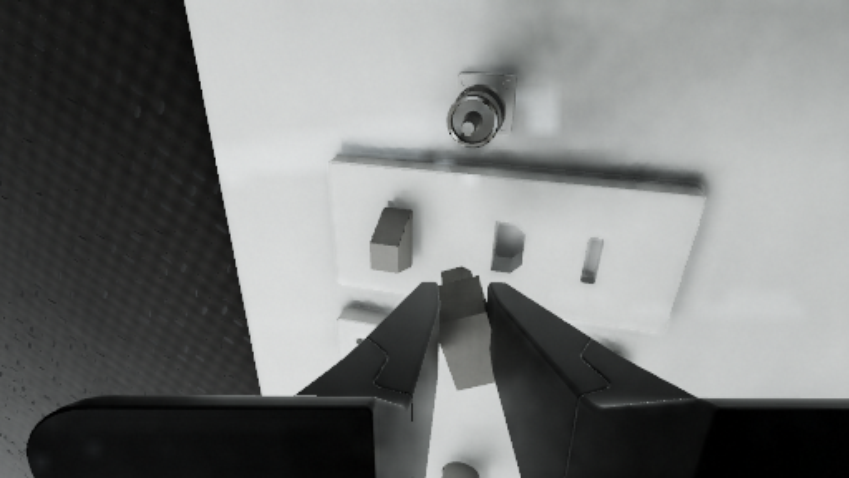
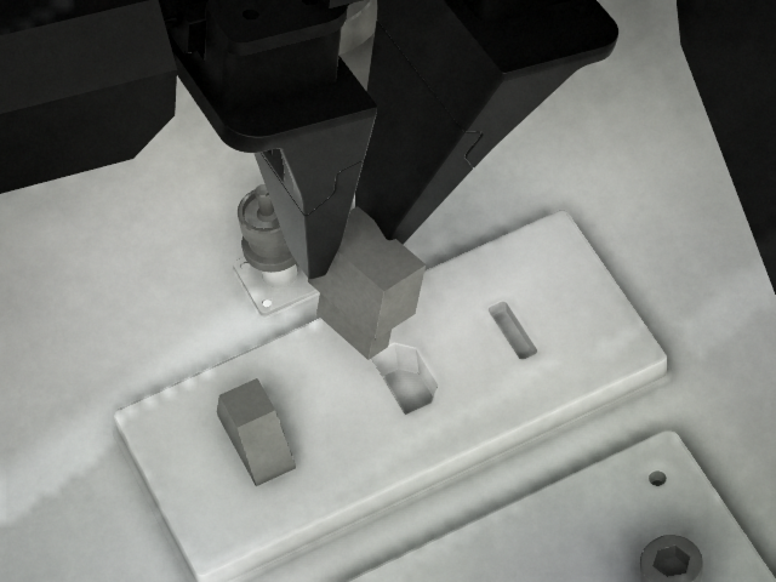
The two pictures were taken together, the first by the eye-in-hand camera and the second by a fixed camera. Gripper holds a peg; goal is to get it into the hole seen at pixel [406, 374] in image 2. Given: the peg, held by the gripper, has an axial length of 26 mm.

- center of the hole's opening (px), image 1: (508, 248)
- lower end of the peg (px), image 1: (462, 291)
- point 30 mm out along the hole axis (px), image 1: (499, 297)
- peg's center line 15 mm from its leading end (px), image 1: (466, 324)
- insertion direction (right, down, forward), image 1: [0.24, -0.43, 0.87]
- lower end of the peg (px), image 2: (355, 328)
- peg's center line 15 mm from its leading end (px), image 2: (364, 282)
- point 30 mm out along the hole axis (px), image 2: (395, 298)
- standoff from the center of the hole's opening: 27.8 mm
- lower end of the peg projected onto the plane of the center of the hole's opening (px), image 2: (367, 398)
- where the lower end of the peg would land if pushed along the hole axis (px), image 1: (476, 247)
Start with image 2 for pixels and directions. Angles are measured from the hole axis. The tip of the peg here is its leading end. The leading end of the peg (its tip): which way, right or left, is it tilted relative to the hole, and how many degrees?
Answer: Left, 13°
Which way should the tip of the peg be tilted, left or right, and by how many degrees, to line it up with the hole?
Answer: Right, 13 degrees
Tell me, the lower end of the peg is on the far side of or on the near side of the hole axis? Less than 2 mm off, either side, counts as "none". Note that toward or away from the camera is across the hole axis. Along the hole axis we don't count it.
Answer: near side
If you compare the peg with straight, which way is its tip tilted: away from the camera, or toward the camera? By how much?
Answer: Toward the camera, 4 degrees
